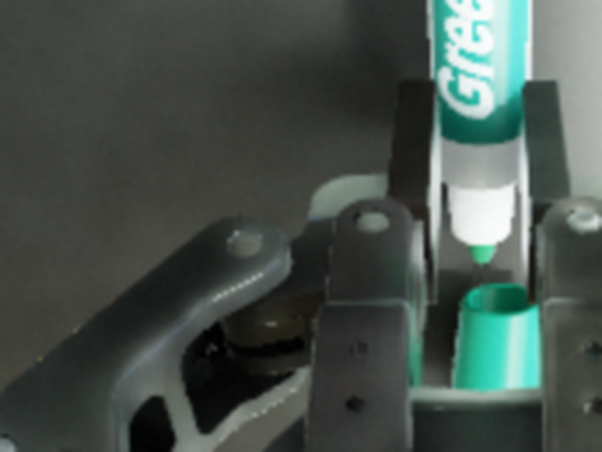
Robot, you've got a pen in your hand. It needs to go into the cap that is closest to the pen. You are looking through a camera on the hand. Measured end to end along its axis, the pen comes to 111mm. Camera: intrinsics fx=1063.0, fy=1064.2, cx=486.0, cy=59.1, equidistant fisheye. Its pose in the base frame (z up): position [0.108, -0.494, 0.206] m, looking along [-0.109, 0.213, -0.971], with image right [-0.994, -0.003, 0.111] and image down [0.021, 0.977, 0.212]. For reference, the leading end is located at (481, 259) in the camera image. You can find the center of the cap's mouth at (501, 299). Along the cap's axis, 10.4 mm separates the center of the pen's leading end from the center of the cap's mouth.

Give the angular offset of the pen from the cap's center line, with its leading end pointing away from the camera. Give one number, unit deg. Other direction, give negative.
12
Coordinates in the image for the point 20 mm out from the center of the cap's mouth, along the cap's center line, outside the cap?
(502, 208)
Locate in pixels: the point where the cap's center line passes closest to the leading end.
(502, 253)
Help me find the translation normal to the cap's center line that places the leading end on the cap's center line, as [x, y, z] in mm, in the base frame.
[-4.4, 0.0, -3.0]
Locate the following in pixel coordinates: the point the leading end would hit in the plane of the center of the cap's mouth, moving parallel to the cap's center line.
(481, 306)
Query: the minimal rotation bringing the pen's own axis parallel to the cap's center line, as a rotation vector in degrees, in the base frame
[12, 0, -2]
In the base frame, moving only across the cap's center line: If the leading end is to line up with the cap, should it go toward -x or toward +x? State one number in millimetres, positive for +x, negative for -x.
-4.4
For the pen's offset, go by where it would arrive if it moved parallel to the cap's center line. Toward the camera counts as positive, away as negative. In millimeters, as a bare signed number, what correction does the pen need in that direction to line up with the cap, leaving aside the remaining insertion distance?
-3.5
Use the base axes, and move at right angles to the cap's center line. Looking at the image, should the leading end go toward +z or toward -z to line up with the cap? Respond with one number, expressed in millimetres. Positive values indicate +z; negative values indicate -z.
-3.0
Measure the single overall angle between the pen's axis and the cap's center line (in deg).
12°
